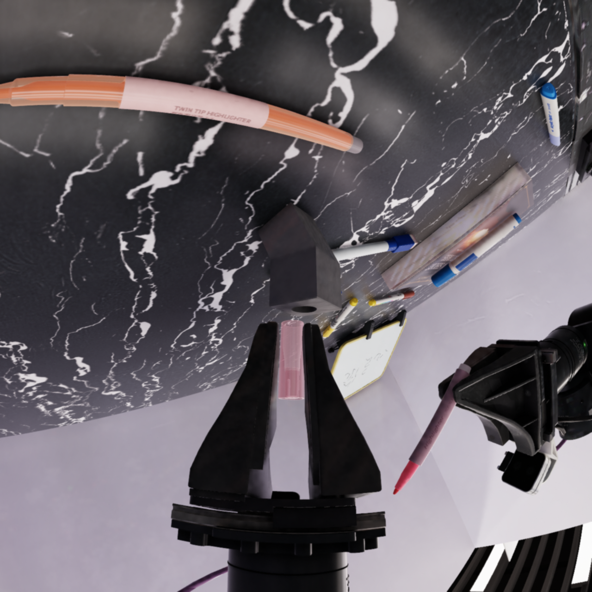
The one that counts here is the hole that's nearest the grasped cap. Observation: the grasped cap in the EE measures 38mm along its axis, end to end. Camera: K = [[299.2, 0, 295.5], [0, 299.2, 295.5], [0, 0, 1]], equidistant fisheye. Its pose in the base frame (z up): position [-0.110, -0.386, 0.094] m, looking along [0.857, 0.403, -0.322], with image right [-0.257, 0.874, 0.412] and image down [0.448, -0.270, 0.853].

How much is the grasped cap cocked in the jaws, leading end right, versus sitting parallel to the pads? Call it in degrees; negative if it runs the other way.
0.6
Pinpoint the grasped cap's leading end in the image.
x=292, y=323
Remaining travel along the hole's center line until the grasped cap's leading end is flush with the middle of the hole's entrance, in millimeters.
8 mm
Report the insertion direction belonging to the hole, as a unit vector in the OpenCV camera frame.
[0.00, -0.95, 0.30]
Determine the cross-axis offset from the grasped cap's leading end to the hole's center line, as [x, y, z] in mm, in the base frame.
[0.1, 5.7, 2.4]
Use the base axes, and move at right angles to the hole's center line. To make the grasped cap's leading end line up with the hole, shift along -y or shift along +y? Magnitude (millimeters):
+y, 6 mm
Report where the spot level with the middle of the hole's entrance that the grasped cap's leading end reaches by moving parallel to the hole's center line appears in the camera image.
x=292, y=308
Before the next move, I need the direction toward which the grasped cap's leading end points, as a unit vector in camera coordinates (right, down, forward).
[0.01, -0.91, 0.42]
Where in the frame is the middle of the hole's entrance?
x=304, y=309
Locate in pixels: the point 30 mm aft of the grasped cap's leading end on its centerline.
x=291, y=381
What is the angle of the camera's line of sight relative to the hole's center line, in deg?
75.1°
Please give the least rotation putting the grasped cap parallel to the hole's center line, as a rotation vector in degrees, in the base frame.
[-3, 6, 3]
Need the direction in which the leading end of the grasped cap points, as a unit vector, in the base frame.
[-0.05, 0.42, -0.90]
